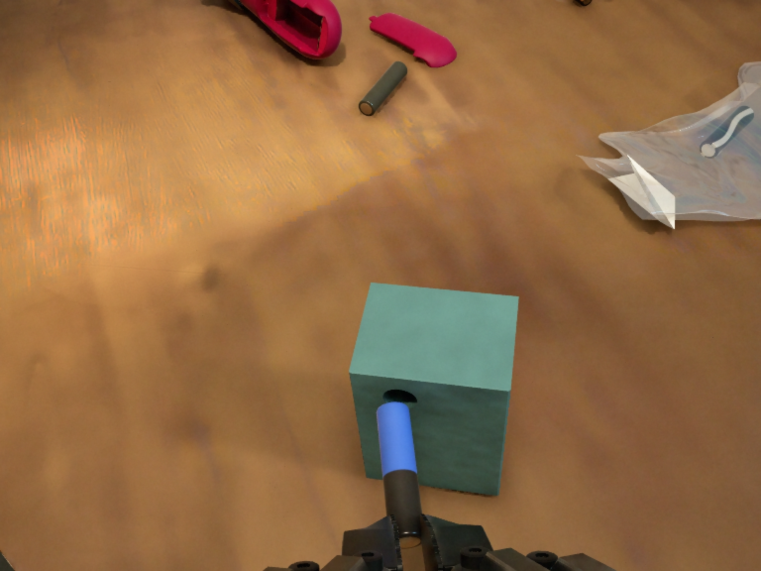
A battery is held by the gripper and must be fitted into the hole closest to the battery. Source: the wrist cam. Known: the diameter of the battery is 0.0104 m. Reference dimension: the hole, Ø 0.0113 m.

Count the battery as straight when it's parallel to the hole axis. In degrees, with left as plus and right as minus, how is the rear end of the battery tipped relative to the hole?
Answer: -15°

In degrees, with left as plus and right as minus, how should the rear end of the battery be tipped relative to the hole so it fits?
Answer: +15°

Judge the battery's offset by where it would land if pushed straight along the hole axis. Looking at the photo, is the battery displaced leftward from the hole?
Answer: Yes

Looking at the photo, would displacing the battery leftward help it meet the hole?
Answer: No

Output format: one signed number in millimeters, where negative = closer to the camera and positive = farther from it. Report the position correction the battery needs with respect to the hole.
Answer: 3

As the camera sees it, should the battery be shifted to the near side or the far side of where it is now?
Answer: the far side
